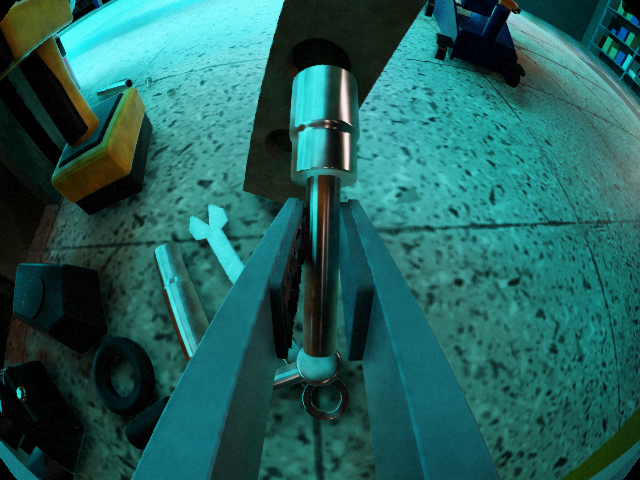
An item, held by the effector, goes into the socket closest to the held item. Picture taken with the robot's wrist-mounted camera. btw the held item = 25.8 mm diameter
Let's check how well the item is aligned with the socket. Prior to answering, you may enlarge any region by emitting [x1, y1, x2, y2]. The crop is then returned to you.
[140, 40, 480, 380]
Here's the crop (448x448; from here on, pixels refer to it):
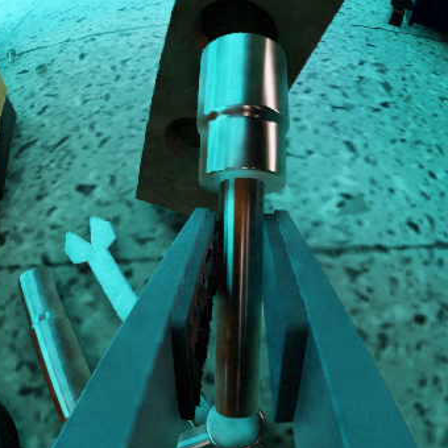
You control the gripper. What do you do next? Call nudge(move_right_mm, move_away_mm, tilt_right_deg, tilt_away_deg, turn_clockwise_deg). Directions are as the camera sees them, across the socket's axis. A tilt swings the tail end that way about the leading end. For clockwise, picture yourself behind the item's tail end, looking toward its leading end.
nudge(-5.3, -1.5, -15, -18, 0)
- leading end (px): (243, 58)
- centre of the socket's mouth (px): (234, 36)
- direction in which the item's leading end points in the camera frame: [0.01, -1.00, 0.09]
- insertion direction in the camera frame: [0.18, -0.88, 0.45]
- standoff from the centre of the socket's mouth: 10 mm
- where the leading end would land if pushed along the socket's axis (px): (248, 45)
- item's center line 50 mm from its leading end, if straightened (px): (204, 174)
